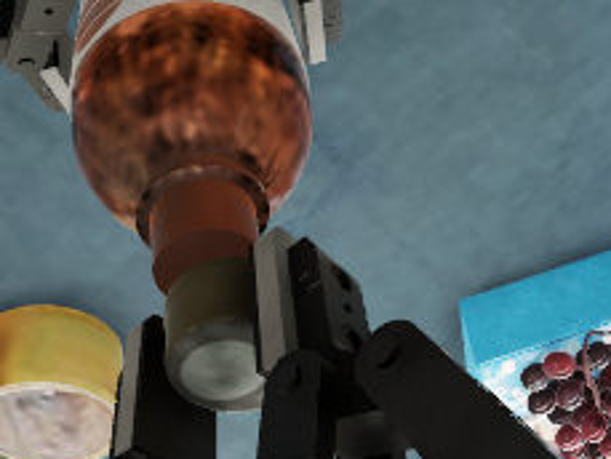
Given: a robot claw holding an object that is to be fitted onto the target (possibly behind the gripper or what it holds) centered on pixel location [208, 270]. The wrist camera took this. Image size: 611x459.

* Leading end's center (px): (234, 309)
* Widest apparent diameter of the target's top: 113 px
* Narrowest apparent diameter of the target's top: 77 px
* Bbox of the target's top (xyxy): [152, 229, 264, 306]
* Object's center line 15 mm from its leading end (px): (236, 360)
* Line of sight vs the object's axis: 44.1 deg
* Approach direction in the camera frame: [-0.13, -0.63, 0.76]
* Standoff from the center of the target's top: 8.2 mm
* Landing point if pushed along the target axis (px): (230, 282)
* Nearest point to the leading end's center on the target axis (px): (212, 297)
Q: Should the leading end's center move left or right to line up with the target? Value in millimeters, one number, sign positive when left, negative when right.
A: 4.5
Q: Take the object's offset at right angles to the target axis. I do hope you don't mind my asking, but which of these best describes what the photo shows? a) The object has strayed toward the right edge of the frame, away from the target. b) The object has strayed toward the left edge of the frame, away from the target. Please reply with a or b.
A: a
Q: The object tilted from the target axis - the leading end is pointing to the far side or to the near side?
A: Far side
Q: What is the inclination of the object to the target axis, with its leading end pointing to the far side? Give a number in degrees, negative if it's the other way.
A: 5.7
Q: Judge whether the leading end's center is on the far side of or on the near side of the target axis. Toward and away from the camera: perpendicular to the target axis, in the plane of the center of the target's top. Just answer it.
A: Far side
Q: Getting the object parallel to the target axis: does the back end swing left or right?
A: Right
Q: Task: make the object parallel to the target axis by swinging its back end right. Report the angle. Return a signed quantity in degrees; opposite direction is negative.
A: 4.7
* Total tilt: 7.4 deg
